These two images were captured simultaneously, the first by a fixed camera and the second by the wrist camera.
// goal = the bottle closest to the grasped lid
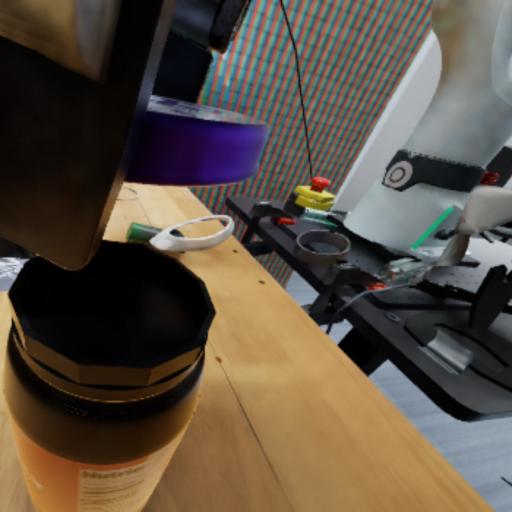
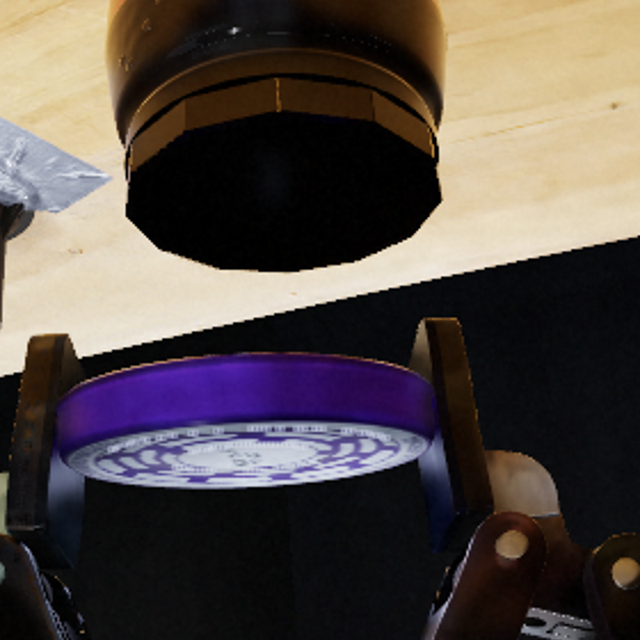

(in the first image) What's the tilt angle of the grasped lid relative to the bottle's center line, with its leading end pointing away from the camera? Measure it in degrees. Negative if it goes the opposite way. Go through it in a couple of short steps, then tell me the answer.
If it were straight, the grasped lid would be seen about 81° from end-on
It's seen about 81° from end-on
Its tail end leans 81 - 81 = 0°
So: 0
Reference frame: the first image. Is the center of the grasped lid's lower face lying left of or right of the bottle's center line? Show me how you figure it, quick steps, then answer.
Leading end at [120, 141], bottle at [117, 286]
Gap along the axis ≈ 36.9 mm
Pushed straight on, it lands at [107, 266]
Its miss has a component of 12.0 px left
Scale that way ≈ 3.21 px/mm
Offset = 12.0 / 3.21 = 3.7 mm
So: left
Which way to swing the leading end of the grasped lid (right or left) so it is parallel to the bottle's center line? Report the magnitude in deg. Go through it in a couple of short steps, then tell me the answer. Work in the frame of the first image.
Leading end at [120, 141]
10 mm back along its center line: [124, 90]
If it were straight, that would be at [125, 91]
The difference has a component of 1.2 px left
At about 4.56 px/mm, that's 1.2 / 4.56 = 0.3 mm
Its tail end leans asin(0.3 / 10) = 2° that way, so its leading end points right
So: left, 2 degrees
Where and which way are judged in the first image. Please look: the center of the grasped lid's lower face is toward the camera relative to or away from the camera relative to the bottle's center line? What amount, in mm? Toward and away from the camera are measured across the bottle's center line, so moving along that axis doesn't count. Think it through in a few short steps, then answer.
The first image: leading end at [120, 141], bottle at [117, 286]
The second image: leading end at [245, 410], bottle at [284, 207]
Let g be the gap along the axis, d the offset away from the first image's camera, and s the offset to the right in the first image
s ≈ -3.7 mm
In the first image it looks 35.5 mm out along the axis: 0.8 g + 0.6 d + 0.02 s = 35.5
In the second image it looks -8.9 mm across the axis (right is positive): -0.97 d - 0.23 s = -8.9
Solving: g = 36.9 mm, d = 10.1 mm
So: away, 10.1 mm
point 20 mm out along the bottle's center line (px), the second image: [290, 306]
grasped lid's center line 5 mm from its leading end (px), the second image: [246, 437]
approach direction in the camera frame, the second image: [-0.05, -0.94, 0.33]
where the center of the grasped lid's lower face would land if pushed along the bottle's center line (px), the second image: [239, 225]
